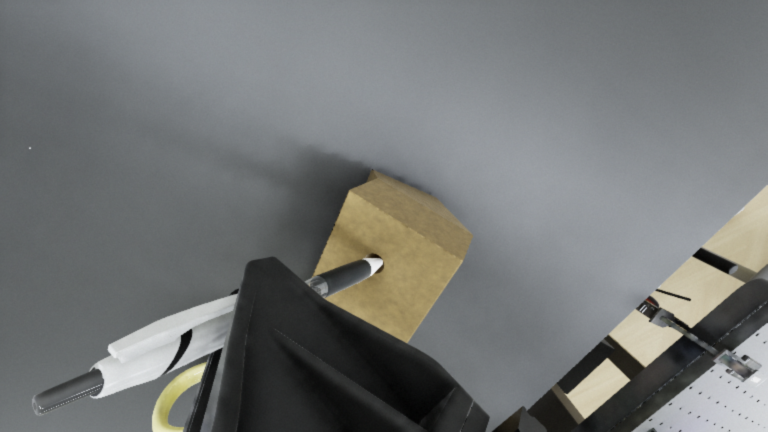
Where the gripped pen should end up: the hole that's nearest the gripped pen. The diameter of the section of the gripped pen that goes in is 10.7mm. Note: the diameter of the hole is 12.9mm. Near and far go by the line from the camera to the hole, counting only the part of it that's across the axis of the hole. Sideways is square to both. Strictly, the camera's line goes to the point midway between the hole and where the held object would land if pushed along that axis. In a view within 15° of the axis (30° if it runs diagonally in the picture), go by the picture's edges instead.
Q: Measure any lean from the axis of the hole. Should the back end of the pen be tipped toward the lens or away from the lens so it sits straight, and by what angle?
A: Away from the lens, 4°

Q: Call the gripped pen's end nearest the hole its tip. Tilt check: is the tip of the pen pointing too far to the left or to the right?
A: right

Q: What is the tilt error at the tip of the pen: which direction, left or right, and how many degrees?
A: Right, 12°

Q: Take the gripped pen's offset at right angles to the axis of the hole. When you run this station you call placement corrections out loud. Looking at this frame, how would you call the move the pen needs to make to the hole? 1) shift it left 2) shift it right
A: 1

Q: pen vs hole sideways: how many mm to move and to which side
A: 2 mm, left

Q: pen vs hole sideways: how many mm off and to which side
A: 2 mm, right

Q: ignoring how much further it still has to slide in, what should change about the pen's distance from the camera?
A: make it farther

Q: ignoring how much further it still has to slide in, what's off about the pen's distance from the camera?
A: it's too close
